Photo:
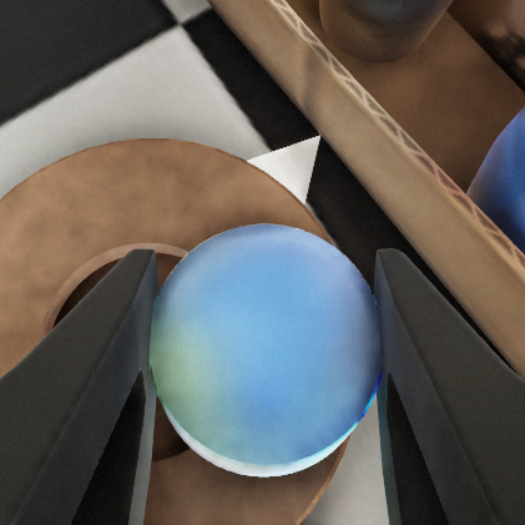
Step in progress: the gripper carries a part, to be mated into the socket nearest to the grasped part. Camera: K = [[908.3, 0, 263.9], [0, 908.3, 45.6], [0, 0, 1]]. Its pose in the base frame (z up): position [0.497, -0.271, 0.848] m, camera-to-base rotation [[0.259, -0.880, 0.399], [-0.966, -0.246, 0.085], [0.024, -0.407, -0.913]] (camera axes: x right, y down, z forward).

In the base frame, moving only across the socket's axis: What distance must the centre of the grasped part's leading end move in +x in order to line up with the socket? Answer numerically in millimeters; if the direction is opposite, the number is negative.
-3

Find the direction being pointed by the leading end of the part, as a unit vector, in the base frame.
[-0.10, -0.02, -0.99]

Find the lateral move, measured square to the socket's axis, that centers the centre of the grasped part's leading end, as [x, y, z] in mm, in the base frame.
[-2.5, 16.7, 0.0]

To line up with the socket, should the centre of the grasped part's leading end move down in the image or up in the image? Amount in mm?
Up, 2 mm

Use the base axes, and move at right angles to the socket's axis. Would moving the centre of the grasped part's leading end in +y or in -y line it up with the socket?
+y

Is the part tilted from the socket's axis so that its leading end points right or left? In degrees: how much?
0 degrees

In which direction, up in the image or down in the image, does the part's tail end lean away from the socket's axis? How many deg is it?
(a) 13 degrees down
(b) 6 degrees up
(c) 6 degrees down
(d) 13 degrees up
b

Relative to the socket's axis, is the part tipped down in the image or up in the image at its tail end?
Up

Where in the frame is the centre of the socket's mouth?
[142, 347]

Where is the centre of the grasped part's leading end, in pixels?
[263, 356]

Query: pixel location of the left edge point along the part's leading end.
[154, 356]

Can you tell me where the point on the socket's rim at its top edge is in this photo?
[148, 242]

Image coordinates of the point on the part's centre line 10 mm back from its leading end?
[266, 339]

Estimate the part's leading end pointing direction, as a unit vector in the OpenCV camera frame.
[-0.03, 0.50, 0.87]

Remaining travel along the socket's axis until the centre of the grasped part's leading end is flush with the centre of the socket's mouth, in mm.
Hard to tell from nearly end-on: about 0 to 15 mm. A side view would help.

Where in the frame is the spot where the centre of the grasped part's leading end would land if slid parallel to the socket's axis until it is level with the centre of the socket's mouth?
[262, 362]

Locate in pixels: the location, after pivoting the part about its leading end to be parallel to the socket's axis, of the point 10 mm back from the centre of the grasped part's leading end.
[265, 348]
